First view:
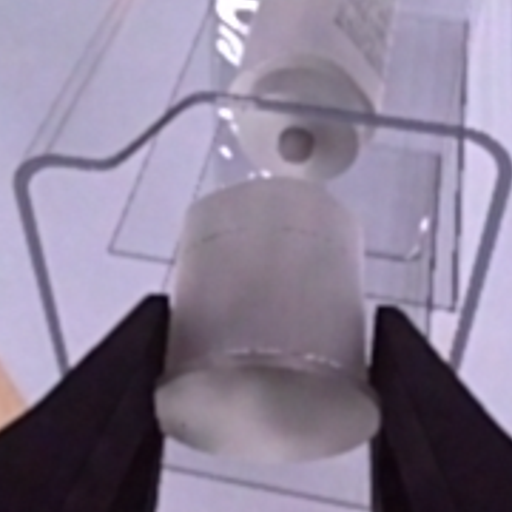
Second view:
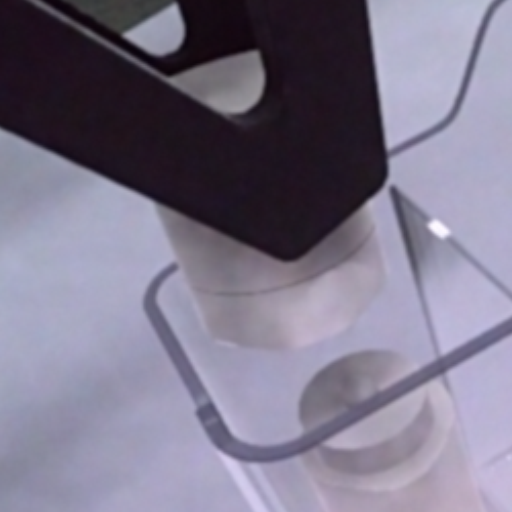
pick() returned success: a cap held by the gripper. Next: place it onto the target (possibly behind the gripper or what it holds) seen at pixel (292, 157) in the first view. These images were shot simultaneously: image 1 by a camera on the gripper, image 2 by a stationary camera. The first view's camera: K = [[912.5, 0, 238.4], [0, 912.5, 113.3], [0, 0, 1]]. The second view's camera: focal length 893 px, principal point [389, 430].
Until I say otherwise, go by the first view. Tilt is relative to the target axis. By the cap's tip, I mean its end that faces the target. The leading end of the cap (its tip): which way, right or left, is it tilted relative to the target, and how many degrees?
Left, 10°

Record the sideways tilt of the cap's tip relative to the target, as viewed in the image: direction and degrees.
Left, 10°

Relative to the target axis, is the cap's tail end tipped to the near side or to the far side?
Far side

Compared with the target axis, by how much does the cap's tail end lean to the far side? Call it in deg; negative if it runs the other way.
4

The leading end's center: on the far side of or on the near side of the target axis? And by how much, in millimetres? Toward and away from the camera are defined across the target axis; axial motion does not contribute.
3.2 mm to the near side

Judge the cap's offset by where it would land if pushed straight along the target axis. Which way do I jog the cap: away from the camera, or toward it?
away
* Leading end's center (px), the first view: [271, 231]
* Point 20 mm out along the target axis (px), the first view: [267, 259]
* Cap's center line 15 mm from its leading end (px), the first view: [267, 331]
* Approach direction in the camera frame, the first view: [0.21, -0.66, 0.72]
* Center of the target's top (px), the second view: [354, 379]
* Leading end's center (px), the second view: [295, 296]
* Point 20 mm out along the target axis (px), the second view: [312, 270]
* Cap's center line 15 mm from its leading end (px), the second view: [259, 185]
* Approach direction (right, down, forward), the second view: [0.23, 0.63, 0.74]
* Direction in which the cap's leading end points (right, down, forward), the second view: [0.22, 0.76, 0.61]
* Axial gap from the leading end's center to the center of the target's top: 17.6 mm
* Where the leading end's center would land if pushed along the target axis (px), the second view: [334, 389]
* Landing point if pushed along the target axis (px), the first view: [294, 142]

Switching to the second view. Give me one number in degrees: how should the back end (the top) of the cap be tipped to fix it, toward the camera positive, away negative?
+10°

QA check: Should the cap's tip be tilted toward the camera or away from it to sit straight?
The tip should be tilted 10° away from the camera.

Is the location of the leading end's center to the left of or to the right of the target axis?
Left
